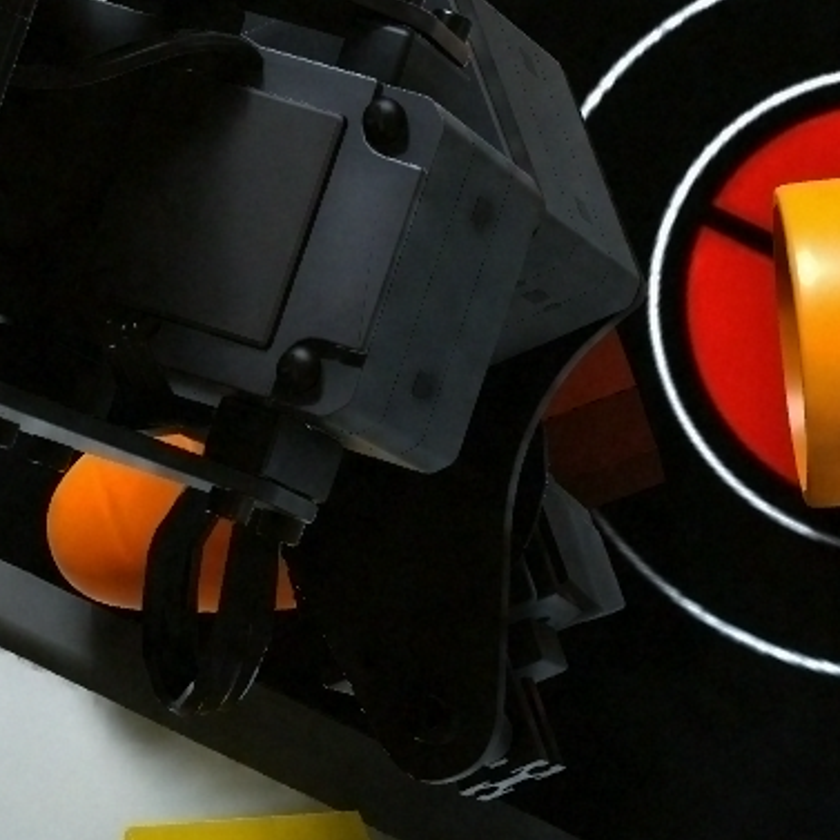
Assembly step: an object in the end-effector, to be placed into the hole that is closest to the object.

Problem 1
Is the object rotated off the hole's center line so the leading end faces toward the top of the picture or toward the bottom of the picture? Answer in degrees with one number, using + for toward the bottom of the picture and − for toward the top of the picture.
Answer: -14

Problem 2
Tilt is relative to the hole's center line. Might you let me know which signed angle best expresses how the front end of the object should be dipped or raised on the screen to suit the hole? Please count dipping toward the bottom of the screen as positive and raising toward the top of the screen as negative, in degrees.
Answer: +14°

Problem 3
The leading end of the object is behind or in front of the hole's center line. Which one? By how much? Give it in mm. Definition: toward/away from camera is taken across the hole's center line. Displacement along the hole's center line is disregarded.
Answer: Hard to tell from this view: somewhere between 13.0 mm in front and 7.0 mm behind. A closer look or another angle would help.

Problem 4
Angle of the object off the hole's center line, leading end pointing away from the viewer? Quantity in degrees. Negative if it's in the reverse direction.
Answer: 3

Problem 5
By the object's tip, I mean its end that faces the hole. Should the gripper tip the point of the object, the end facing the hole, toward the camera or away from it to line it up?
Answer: Toward the camera

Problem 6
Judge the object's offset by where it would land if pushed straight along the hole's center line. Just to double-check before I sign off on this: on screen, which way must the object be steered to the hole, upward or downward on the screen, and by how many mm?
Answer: Downward, 1.4 mm

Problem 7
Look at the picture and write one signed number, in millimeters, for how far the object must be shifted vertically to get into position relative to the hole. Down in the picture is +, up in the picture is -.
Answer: +1.4 mm

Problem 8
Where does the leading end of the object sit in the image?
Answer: (617, 353)

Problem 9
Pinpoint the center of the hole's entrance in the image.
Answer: (790, 347)

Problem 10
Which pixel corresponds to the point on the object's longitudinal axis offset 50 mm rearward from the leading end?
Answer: (203, 499)

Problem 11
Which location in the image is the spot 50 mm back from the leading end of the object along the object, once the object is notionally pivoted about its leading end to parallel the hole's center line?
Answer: (182, 397)

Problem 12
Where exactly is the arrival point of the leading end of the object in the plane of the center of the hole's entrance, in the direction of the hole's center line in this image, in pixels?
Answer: (791, 335)

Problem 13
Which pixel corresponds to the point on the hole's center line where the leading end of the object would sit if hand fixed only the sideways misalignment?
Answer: (618, 365)
